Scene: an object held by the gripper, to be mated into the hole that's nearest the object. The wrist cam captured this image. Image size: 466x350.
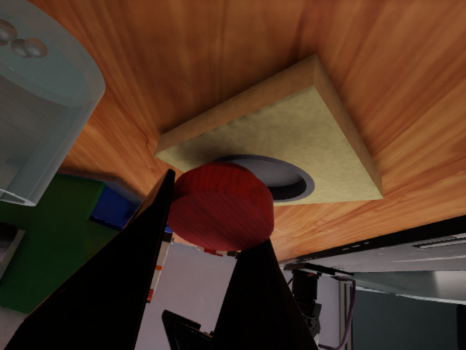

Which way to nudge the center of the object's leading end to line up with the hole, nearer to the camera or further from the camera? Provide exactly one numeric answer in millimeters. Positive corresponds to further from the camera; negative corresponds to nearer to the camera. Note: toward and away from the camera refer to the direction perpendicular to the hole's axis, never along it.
+7.7
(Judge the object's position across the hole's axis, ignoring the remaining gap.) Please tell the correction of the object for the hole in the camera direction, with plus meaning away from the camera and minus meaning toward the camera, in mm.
+7.7 mm
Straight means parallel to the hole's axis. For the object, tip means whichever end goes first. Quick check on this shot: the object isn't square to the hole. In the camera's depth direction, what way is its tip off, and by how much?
Away from the camera, 20°
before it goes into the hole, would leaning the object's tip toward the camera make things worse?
no
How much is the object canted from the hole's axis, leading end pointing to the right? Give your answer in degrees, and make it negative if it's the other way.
-4
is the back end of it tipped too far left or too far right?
right
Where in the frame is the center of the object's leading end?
x=224, y=188
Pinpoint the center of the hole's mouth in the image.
x=258, y=183
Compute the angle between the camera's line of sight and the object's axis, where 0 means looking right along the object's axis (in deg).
49
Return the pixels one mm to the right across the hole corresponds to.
1.5
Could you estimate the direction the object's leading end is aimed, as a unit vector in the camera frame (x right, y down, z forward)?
[0.10, -0.71, 0.70]
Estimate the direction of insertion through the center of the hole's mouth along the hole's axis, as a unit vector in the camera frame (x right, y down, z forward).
[0.20, -0.89, 0.42]
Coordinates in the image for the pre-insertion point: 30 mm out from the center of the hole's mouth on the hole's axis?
x=250, y=226
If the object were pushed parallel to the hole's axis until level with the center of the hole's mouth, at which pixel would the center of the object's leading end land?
x=228, y=172
